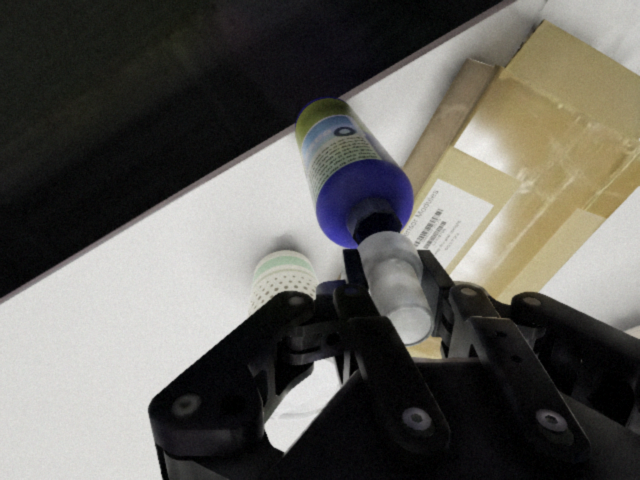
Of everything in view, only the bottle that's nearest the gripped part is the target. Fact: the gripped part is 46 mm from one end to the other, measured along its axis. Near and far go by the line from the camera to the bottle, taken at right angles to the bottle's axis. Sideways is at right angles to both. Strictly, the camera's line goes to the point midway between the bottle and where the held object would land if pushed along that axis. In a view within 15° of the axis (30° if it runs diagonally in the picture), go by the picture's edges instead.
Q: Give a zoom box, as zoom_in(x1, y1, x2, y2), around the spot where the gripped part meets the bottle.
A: zoom_in(300, 170, 530, 400)
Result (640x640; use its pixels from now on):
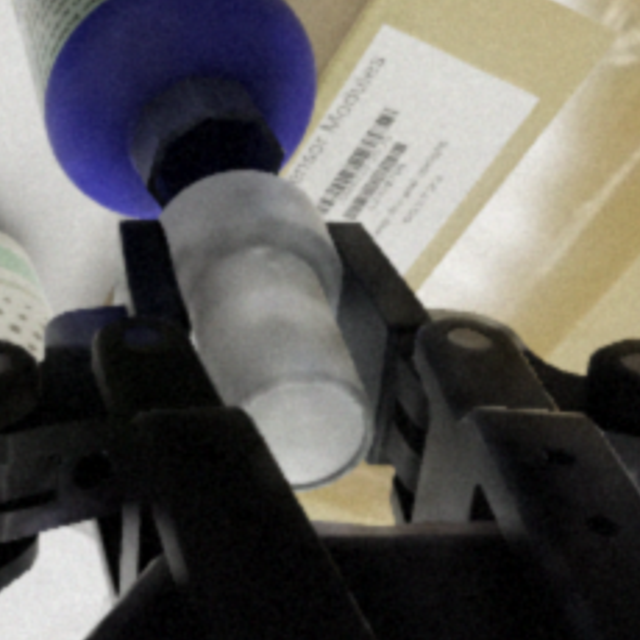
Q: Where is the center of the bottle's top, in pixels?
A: x=216, y=170
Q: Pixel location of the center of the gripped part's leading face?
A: x=236, y=248
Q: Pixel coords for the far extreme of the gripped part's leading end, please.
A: x=268, y=314
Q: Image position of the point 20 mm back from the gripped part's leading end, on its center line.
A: x=260, y=319
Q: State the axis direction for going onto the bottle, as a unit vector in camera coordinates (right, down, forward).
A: [-0.15, -0.55, 0.82]
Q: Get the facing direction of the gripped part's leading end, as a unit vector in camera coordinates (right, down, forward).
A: [-0.02, -0.46, 0.89]
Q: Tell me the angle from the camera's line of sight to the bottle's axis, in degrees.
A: 37
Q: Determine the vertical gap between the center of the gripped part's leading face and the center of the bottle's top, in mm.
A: 9
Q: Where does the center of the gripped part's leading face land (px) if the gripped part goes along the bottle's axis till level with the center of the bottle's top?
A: x=221, y=218
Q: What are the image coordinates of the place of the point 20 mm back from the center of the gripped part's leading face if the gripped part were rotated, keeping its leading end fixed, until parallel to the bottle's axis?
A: x=275, y=329
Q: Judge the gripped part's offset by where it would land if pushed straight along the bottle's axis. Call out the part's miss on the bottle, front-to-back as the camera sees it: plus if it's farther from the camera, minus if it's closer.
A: +10 mm
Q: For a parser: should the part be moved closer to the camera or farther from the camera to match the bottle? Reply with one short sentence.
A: It should be moved closer to the camera.
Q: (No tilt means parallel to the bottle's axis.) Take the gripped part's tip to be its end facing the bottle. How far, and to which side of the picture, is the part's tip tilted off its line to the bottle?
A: 4° to the right
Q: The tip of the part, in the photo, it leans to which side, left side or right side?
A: right
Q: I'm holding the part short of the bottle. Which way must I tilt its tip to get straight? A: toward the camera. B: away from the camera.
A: A
